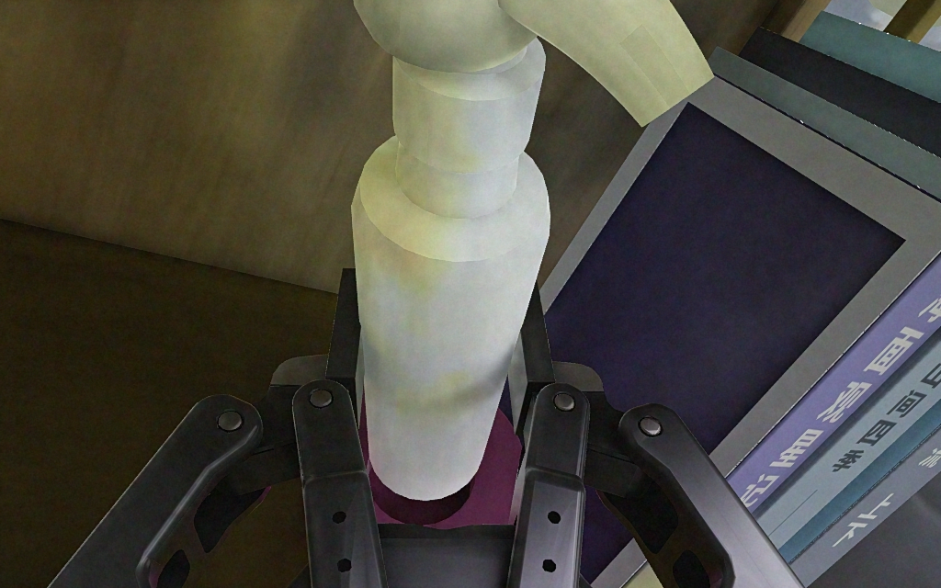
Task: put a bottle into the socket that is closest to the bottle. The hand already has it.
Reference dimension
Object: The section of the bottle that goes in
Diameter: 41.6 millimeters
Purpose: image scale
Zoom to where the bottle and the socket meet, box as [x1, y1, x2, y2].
[260, 178, 670, 588]
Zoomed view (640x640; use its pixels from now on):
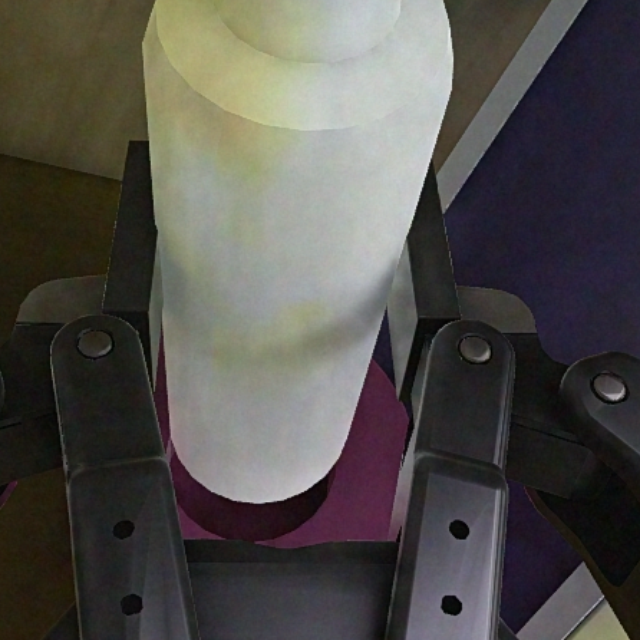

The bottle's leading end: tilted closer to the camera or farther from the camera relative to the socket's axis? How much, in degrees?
Closer, 0.7 degrees

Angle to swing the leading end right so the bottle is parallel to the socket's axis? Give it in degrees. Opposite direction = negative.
-1.0

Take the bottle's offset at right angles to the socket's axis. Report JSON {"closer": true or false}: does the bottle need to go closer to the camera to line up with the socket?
{"closer": true}

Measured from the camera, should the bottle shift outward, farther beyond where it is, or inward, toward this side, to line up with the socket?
Inward

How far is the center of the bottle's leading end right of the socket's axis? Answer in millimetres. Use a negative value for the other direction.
0.2
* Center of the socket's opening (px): x=252, y=455
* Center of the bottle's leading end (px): x=260, y=415
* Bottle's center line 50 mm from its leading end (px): x=273, y=314
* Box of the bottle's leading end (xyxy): [169, 335, 349, 504]
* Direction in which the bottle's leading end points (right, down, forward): [-0.10, 0.58, 0.81]
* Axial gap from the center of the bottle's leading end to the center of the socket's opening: 25.1 mm
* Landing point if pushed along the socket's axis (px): x=253, y=452
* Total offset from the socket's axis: 0.8 mm
